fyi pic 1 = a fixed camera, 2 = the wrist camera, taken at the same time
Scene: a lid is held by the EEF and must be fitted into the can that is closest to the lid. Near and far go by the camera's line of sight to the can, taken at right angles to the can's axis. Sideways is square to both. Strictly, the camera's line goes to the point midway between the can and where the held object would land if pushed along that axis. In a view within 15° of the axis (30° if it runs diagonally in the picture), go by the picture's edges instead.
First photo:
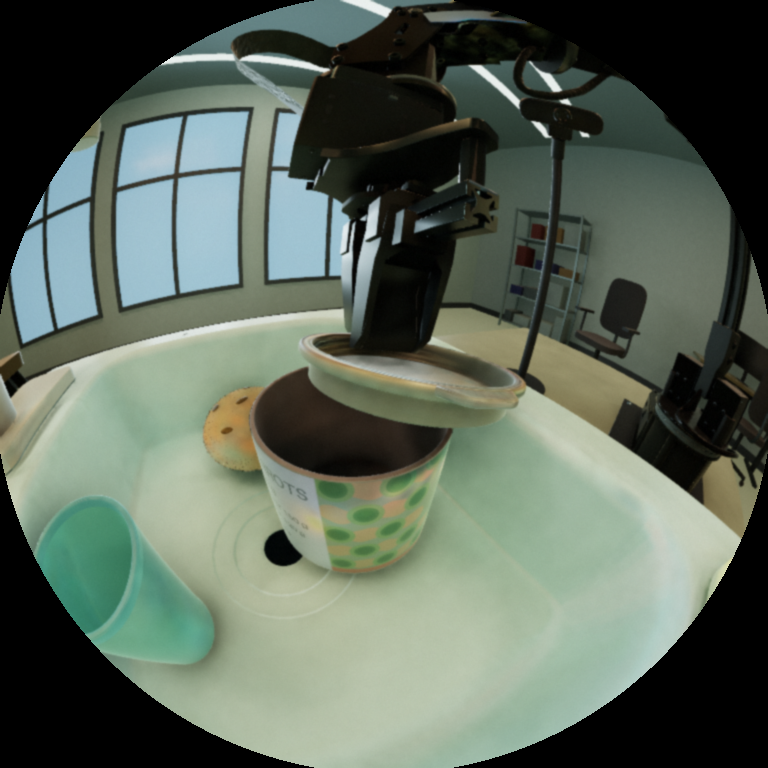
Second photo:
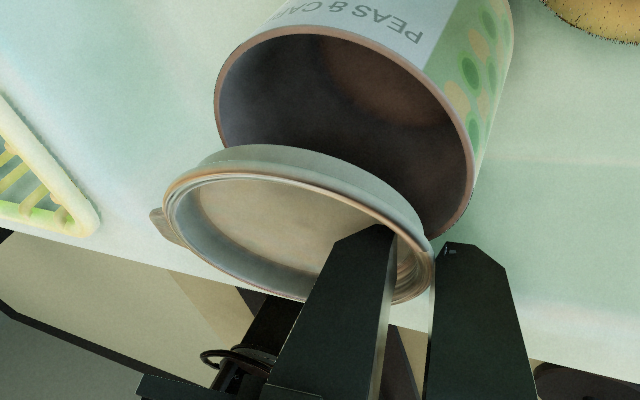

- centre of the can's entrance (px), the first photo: [351, 402]
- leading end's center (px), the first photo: [408, 383]
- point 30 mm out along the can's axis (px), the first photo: [354, 305]
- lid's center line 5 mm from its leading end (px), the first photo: [412, 367]
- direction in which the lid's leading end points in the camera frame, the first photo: [-0.16, 0.95, 0.28]
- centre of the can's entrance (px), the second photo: [332, 159]
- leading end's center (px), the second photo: [304, 221]
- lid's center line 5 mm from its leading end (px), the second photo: [299, 239]
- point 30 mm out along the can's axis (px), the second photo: [271, 260]
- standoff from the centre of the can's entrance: 8 mm
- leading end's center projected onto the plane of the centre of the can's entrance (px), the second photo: [316, 200]
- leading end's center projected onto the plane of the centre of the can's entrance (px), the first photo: [406, 405]
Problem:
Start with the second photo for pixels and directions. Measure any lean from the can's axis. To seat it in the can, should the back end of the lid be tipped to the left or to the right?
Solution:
left
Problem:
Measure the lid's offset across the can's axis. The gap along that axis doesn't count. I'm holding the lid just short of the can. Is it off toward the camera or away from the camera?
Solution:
It's off away from the camera.
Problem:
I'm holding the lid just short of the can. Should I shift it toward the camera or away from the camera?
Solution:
I should shift it toward the camera.
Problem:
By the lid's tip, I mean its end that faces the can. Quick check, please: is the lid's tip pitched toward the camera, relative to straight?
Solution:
Yes
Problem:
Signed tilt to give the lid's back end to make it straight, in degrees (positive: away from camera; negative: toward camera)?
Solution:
-4.4°
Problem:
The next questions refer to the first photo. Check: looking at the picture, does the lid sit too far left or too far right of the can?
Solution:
Too far right
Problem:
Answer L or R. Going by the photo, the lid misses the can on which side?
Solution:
R
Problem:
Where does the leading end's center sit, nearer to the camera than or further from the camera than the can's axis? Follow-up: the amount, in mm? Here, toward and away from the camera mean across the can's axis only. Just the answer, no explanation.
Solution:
1 mm further
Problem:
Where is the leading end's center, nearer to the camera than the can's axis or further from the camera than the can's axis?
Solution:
further
